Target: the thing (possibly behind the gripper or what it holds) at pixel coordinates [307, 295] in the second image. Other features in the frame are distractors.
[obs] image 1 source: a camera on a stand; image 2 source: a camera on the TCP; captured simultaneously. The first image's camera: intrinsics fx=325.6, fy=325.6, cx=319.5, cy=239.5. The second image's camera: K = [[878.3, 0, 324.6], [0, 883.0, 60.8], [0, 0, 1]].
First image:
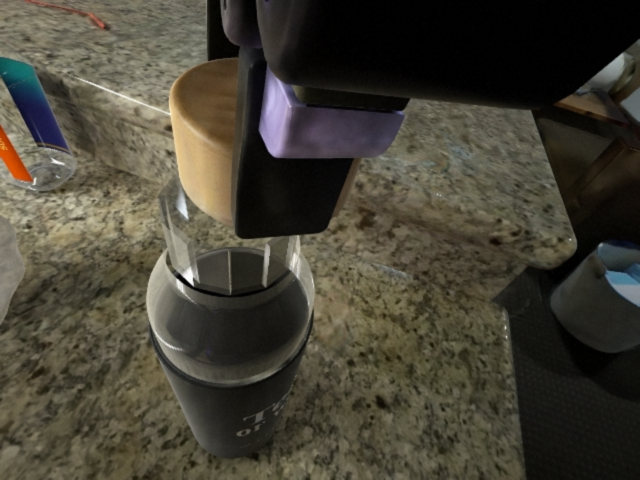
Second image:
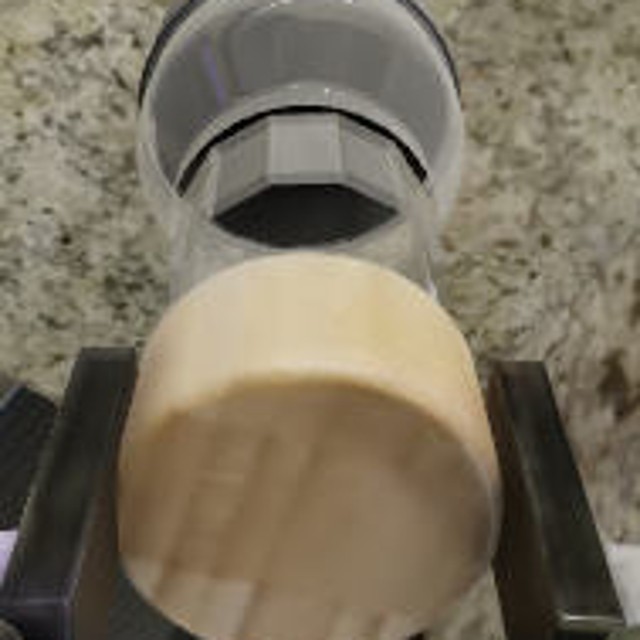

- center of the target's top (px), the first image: [233, 199]
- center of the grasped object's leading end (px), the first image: [269, 173]
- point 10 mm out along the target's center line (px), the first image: [233, 173]
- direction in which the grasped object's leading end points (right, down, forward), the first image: [-0.20, 0.64, 0.74]
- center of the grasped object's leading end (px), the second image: [306, 394]
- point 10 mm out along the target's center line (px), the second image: [309, 338]
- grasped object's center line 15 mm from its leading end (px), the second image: [306, 476]
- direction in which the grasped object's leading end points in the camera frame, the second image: [-0.02, -0.37, 0.93]
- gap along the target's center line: 9 mm
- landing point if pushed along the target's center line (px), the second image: [305, 351]
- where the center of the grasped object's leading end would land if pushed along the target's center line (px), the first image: [267, 197]

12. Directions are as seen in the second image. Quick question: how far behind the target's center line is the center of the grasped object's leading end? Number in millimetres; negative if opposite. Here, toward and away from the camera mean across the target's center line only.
10

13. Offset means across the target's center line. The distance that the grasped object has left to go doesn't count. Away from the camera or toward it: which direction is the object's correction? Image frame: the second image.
Toward the camera.

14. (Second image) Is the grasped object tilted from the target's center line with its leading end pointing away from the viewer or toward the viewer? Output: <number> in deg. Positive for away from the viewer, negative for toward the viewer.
-1

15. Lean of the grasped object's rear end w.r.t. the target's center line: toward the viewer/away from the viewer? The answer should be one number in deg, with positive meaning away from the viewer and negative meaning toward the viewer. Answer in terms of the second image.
1

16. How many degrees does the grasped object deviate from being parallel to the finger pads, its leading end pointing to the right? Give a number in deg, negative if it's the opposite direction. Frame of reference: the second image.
0

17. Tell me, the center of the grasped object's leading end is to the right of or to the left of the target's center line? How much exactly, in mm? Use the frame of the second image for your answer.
left, 1 mm

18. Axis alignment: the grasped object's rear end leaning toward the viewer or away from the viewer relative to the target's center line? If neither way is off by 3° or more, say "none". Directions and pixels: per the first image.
none
